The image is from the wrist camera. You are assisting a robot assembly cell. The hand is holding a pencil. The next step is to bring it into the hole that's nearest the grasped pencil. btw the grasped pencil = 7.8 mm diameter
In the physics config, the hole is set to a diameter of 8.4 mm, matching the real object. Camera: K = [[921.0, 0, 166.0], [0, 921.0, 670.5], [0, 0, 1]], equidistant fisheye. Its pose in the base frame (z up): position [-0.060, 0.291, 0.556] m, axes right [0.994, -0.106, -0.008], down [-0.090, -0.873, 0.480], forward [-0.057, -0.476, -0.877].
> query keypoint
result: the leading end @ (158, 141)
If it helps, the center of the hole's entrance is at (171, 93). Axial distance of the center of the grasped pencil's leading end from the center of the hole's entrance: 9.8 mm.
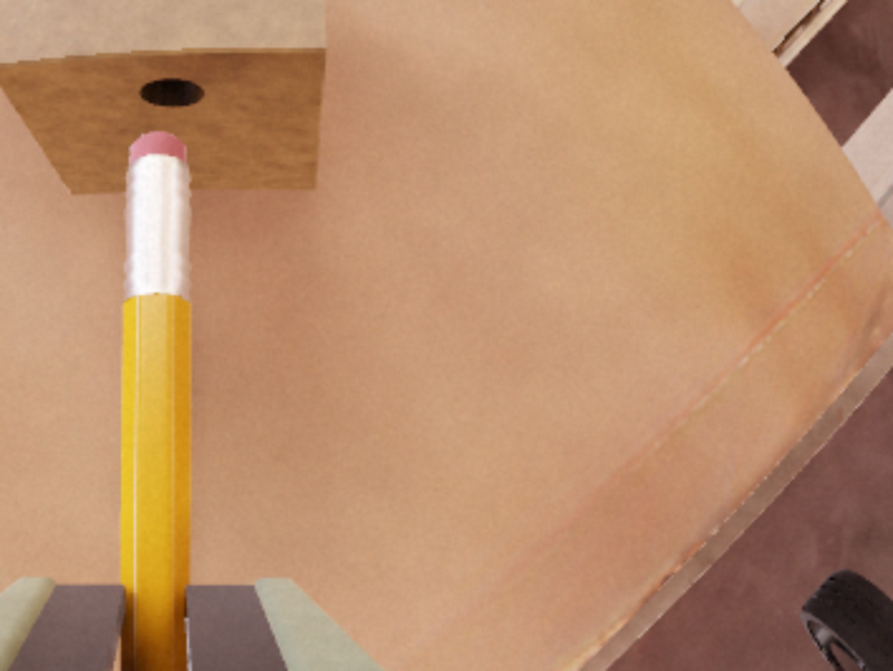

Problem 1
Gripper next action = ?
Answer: Swing the pencil's rear end 5 degrees away from the camera, pivoting on its leading end. Shift the pencil 0.15 cm right and 0.54 cm away from the camera. Then push it straight in.
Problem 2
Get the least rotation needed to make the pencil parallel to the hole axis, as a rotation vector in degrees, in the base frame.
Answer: [5, -1, -1]
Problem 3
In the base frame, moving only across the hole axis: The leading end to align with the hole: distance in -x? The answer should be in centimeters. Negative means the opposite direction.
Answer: -0.12
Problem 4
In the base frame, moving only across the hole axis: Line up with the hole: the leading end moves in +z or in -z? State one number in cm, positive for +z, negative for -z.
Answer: -0.51
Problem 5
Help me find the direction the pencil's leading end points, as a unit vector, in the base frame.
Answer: [0.10, 0.90, -0.43]
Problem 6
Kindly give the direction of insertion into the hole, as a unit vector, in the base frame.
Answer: [0.11, 0.93, -0.35]
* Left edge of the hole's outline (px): (139, 92)
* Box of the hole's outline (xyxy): [139, 78, 204, 107]
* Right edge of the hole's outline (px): (204, 94)
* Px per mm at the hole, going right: 7.8
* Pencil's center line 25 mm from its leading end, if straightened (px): (154, 333)
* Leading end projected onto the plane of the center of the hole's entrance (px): (160, 74)
